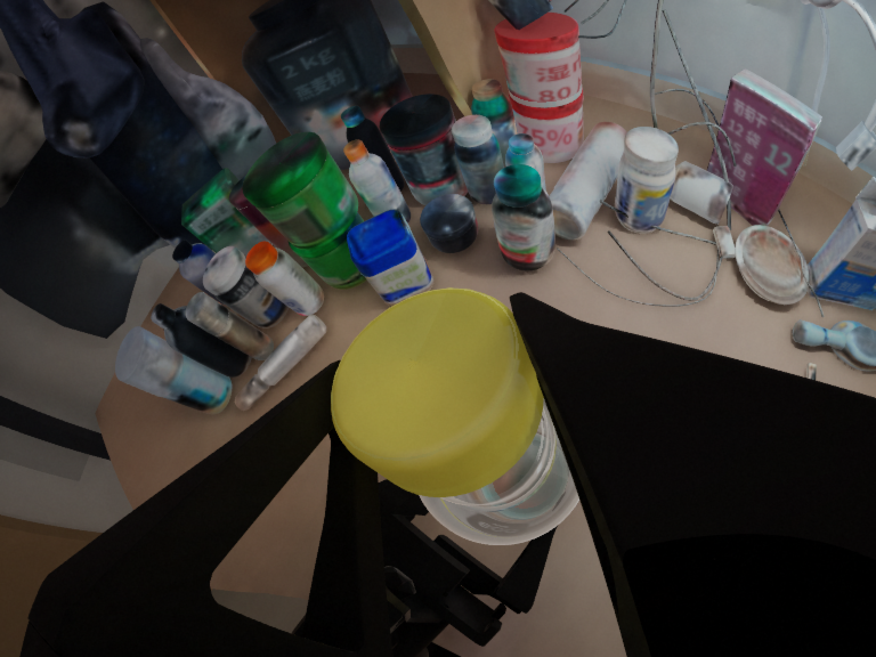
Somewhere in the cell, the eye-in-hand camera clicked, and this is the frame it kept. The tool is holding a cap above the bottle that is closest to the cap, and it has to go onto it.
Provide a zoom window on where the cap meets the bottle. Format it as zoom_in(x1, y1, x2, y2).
zoom_in(320, 270, 610, 560)
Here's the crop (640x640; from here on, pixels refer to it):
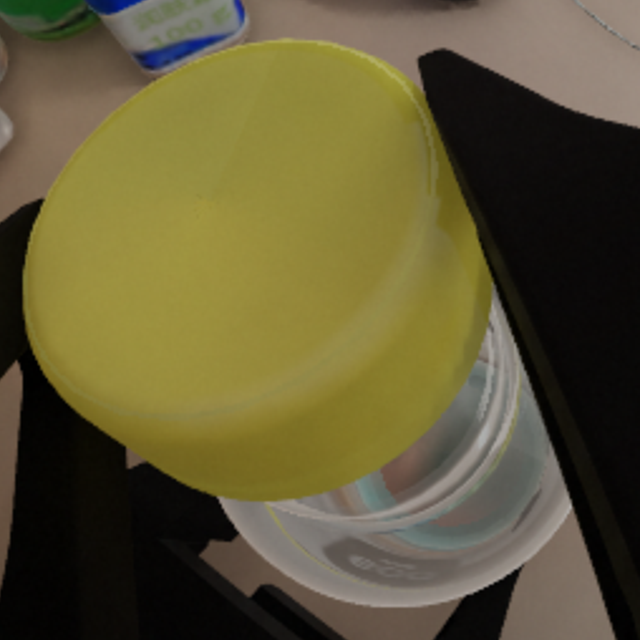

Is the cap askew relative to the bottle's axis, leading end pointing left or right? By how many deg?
Right, 7.6 degrees

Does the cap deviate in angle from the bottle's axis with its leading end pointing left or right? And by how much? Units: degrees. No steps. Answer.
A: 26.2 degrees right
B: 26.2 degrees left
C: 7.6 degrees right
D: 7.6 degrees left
C

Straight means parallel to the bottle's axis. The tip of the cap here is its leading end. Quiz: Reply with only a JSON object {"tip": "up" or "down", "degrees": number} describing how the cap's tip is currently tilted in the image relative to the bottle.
{"tip": "down", "degrees": 16.5}

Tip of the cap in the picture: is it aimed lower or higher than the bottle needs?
lower

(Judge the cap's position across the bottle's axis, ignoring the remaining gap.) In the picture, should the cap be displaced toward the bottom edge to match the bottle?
Yes

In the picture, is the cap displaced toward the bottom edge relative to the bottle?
No

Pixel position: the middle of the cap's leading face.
(289, 305)

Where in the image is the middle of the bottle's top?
(336, 356)

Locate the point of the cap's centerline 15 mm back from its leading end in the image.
(226, 223)

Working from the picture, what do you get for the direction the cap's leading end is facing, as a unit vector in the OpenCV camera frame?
[0.39, 0.63, 0.67]

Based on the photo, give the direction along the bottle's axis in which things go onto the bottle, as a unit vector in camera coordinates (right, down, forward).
[0.28, 0.41, 0.87]

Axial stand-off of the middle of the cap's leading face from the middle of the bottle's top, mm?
Unclear from nearly end-on: about 6 to 17 mm. A look from the side would settle it.

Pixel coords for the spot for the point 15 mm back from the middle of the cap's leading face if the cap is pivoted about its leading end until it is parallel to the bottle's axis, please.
(245, 266)

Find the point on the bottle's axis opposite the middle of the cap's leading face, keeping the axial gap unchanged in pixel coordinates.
(312, 337)
